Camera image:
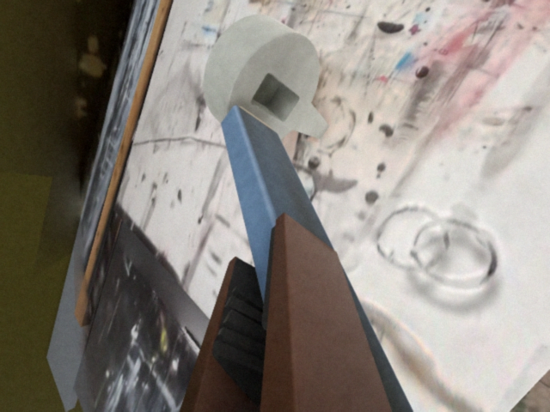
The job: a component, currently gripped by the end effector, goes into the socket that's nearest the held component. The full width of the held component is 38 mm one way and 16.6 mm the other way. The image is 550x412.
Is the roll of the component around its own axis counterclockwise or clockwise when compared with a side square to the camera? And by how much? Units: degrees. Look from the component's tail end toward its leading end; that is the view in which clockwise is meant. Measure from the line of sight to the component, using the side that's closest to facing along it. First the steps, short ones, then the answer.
Across its leading end, its midline runs from (242, 134) to (256, 117)
Square to the camera, that would run from (238, 130) to (260, 121)
So it's rolled about 33° counterclockwise
=> 33° counterclockwise
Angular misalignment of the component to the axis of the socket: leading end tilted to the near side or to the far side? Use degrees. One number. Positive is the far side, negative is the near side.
20
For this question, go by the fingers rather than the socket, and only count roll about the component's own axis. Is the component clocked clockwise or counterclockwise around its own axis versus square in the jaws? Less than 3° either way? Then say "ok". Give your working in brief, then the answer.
Across its leading end, its midline runs from (242, 134) to (256, 117)
Square in the fingers, that would run from (242, 134) to (256, 117)
So it's rolled about 0°
=> ok
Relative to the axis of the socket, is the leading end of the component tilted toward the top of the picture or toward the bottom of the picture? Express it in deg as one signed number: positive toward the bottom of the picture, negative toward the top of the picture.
-12
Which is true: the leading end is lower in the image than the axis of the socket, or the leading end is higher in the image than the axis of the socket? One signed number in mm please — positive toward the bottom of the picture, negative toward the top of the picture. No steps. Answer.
25.4
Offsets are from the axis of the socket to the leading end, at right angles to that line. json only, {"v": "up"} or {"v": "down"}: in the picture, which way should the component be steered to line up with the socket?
{"v": "up"}
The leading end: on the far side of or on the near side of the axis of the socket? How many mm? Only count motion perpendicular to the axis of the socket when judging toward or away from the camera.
16.3 mm to the near side
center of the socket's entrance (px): (277, 100)
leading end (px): (249, 126)
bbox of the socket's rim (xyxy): [249, 71, 300, 122]
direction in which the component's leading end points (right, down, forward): [-0.27, -0.75, 0.61]
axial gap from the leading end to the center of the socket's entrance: 8.3 mm
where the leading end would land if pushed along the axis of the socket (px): (242, 119)
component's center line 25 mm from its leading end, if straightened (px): (272, 147)
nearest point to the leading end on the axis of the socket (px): (284, 106)
